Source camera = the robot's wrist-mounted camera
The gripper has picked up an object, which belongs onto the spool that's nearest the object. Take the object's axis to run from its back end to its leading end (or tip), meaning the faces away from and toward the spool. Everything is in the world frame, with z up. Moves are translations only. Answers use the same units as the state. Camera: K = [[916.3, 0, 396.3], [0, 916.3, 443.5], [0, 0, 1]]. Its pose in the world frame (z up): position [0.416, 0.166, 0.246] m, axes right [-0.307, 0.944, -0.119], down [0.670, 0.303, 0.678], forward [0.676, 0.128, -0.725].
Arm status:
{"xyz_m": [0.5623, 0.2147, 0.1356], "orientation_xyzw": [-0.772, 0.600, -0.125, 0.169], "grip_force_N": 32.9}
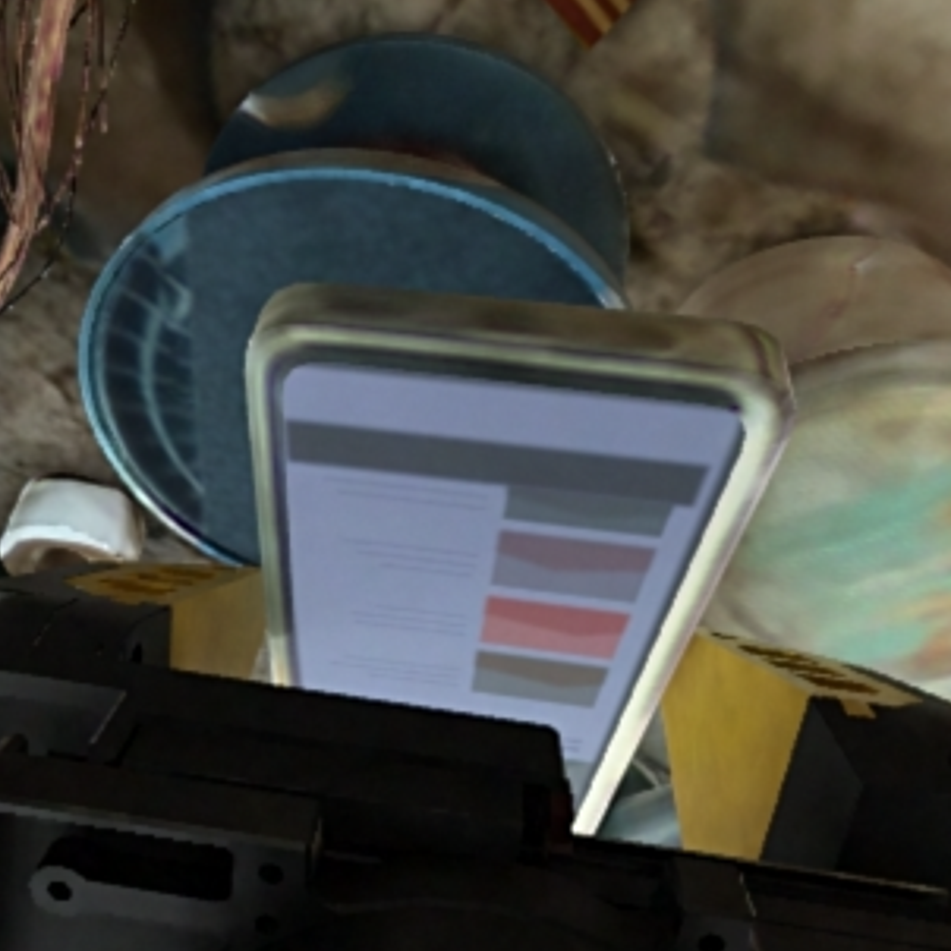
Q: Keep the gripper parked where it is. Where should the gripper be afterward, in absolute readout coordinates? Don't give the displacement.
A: [0.5623, 0.2147, 0.1356]
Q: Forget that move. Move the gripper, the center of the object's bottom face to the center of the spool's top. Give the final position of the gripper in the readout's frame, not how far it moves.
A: [0.5555, 0.1836, 0.0952]
